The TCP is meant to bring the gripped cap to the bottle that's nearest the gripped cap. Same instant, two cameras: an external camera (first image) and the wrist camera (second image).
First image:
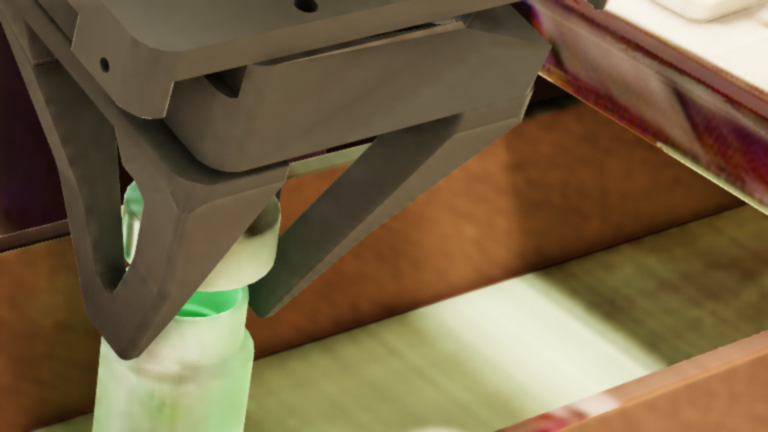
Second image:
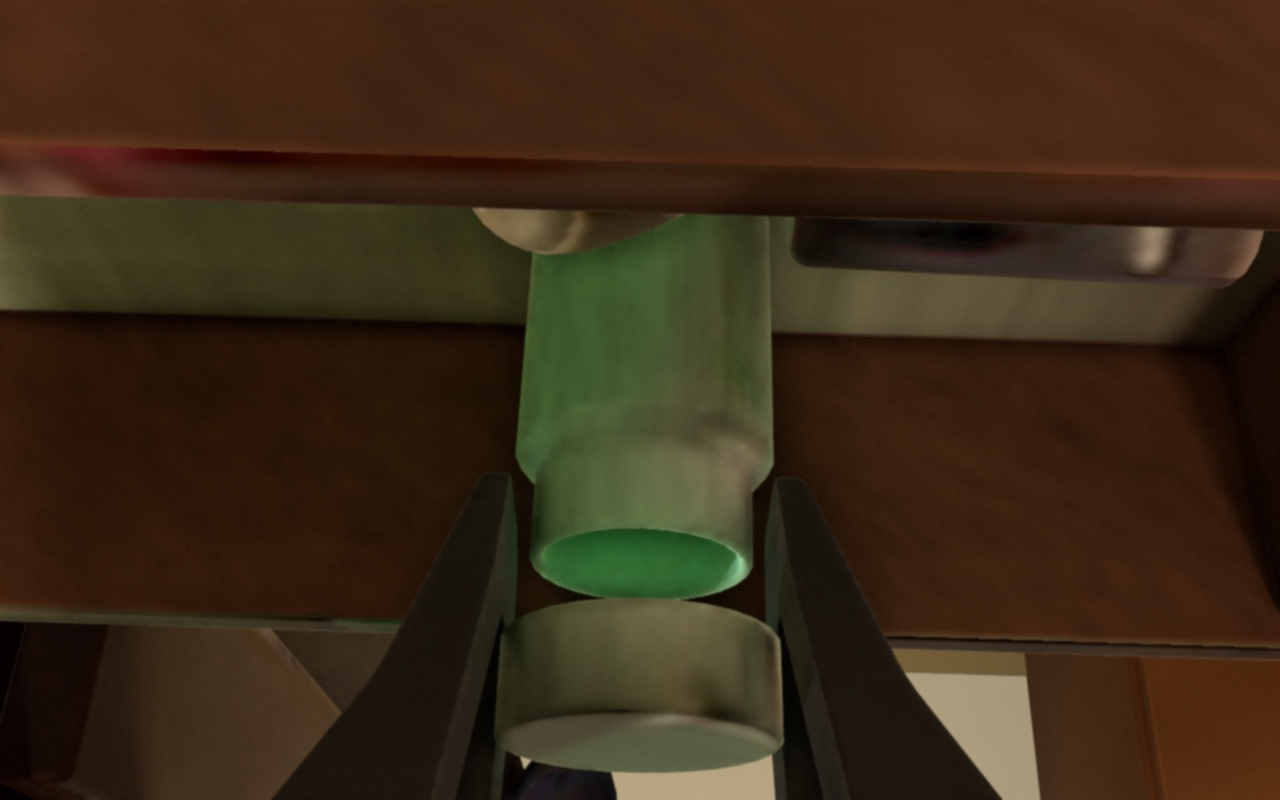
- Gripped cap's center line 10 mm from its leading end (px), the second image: (638, 736)
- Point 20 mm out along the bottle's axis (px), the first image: (195, 195)
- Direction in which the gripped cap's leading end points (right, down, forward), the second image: [0.02, -0.89, 0.46]
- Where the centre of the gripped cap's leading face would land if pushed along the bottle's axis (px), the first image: (192, 292)
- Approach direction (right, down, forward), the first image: [-0.14, 0.86, 0.49]
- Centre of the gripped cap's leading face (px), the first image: (197, 251)
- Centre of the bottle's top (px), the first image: (185, 285)
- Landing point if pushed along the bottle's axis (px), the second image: (643, 557)
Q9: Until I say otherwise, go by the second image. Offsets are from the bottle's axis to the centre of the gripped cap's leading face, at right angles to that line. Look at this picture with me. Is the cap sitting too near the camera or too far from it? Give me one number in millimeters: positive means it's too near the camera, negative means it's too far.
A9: +2.9 mm
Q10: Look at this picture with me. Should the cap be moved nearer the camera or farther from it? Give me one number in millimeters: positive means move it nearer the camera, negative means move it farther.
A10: -2.9 mm
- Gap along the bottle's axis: 9.3 mm
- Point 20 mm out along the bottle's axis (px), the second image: (635, 749)
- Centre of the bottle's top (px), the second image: (641, 566)
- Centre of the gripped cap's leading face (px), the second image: (640, 640)
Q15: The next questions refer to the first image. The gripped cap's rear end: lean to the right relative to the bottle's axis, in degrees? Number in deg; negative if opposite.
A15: -1
